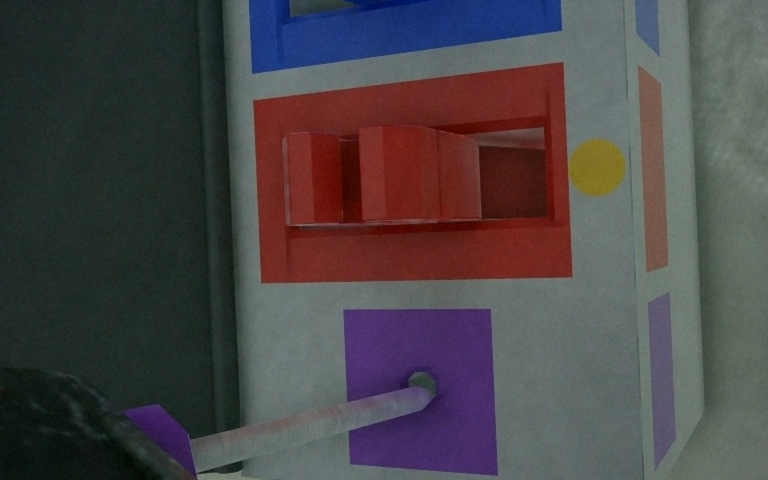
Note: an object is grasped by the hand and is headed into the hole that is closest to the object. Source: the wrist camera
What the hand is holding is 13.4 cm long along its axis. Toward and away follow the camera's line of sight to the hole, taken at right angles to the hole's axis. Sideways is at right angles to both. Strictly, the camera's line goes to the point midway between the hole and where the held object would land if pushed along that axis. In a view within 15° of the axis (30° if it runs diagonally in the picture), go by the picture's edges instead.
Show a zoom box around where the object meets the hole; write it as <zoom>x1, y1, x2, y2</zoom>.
<zoom>340, 290, 520, 470</zoom>
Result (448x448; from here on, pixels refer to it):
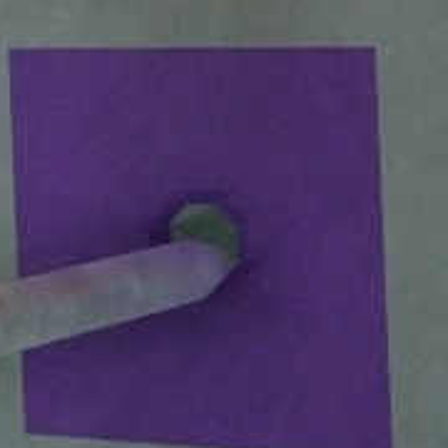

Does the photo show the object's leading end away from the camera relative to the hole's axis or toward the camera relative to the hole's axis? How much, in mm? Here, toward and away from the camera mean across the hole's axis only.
toward, 2.3 mm

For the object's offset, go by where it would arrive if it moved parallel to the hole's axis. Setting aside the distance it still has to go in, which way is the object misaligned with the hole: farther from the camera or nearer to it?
Nearer

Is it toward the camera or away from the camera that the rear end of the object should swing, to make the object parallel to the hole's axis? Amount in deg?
toward, 9.7 degrees

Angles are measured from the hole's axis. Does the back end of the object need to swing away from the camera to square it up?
No

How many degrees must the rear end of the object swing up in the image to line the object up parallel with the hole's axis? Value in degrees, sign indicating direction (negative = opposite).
-5.6

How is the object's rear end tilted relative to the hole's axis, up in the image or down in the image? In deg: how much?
up, 5.6 degrees

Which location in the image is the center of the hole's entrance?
(193, 248)

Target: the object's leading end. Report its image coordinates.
(218, 263)

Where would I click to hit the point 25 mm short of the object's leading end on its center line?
(31, 311)

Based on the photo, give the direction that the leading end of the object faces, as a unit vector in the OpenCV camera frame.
[0.60, -0.01, 0.80]

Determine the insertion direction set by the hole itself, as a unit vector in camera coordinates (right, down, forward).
[0.43, -0.02, 0.90]

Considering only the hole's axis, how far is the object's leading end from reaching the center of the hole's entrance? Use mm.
1.5 mm

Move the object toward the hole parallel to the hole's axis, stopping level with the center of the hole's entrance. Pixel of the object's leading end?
(225, 260)
